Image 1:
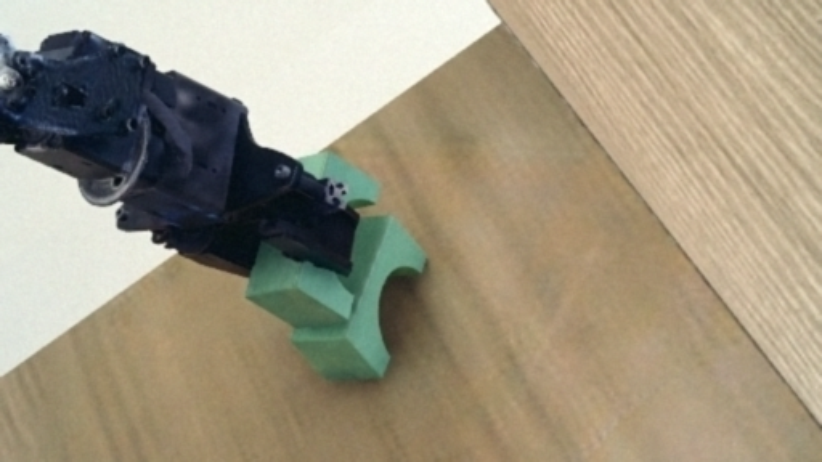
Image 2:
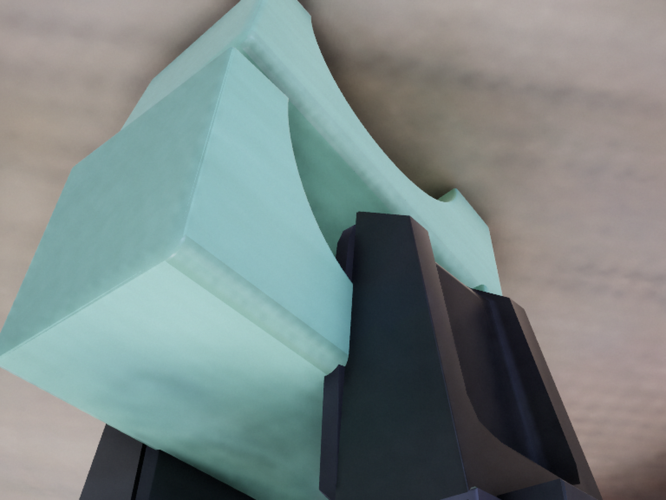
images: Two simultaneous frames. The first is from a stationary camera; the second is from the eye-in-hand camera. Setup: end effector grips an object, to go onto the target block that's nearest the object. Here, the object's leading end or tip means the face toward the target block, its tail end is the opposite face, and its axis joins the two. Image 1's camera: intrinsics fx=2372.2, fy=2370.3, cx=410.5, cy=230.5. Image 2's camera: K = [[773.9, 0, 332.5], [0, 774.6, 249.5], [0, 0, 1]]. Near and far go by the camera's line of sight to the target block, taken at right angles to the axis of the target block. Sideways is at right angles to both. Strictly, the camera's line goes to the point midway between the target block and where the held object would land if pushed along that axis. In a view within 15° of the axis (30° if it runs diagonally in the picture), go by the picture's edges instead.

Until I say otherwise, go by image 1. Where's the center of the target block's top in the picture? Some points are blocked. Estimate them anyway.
(339, 275)

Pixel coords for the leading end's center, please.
(339, 256)

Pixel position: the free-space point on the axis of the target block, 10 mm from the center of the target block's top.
(327, 261)

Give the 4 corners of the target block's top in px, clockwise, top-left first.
(334, 217), (392, 212), (345, 337), (286, 340)

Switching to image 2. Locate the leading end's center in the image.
(315, 249)

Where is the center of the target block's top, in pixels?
(317, 247)

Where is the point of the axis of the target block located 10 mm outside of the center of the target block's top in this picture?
(312, 286)

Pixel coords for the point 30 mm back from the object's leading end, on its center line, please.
(292, 445)

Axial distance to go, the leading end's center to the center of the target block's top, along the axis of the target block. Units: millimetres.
8.1 mm

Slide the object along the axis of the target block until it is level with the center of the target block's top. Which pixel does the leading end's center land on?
(319, 219)

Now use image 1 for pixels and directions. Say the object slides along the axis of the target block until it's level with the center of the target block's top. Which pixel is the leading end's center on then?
(349, 268)

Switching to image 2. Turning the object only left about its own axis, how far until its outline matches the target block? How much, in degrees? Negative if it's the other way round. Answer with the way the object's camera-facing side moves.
0

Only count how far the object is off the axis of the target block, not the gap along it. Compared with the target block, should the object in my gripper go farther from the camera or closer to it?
It should go farther from the camera.

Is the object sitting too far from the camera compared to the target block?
No

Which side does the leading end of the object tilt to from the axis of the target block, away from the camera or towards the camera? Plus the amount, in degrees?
towards, 14°
